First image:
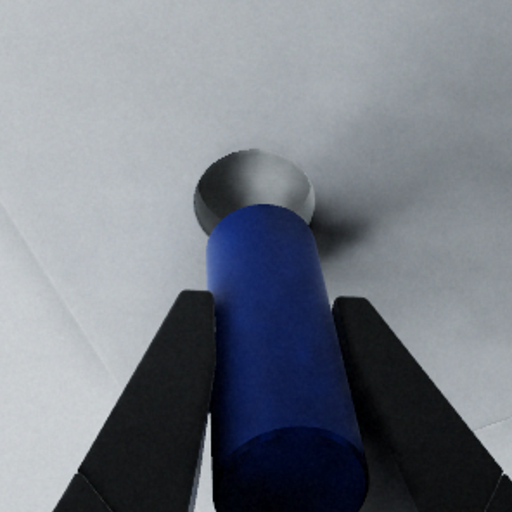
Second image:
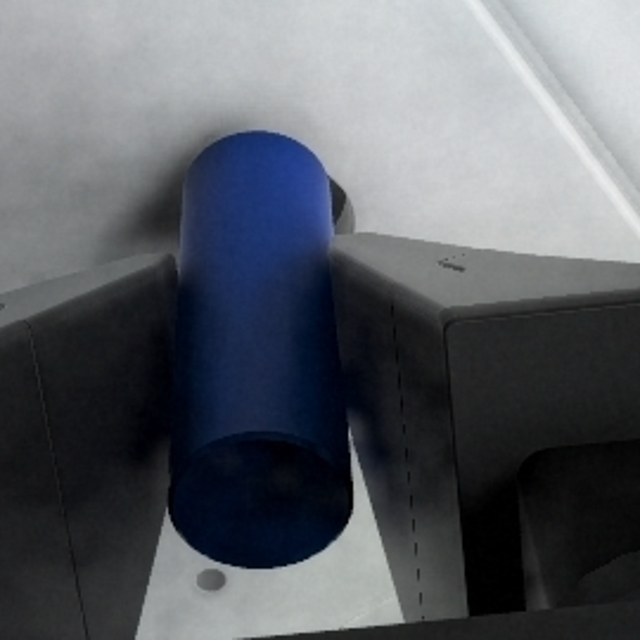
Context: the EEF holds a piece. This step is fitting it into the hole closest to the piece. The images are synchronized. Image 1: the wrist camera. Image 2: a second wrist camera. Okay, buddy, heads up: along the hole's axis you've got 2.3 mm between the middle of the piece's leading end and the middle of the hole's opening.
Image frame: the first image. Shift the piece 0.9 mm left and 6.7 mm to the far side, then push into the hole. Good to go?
Not yet. That move goes the wrong way. Tilt the piece's tail end 3 degrees left, pivoting on its leading end. Move the piece 0.9 mm left and 6.7 mm to the near side. Then push it straight in.
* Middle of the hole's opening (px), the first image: (254, 203)
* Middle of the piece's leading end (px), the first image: (261, 251)
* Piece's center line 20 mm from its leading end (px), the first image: (271, 329)
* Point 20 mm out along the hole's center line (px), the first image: (254, 280)
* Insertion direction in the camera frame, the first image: [-0.11, -0.44, 0.89]
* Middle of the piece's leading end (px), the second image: (256, 191)
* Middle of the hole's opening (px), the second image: (276, 228)
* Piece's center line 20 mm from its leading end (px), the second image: (258, 301)
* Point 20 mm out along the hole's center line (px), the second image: (290, 331)
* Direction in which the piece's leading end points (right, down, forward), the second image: [-0.03, -0.54, 0.84]
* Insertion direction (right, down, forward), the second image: [-0.08, -0.50, 0.86]
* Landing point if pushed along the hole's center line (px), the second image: (255, 180)
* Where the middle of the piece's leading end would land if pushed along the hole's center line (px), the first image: (261, 243)

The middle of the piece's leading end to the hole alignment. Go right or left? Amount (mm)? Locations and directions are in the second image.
Right, 1.7 mm

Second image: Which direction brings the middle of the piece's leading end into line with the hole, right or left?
Right
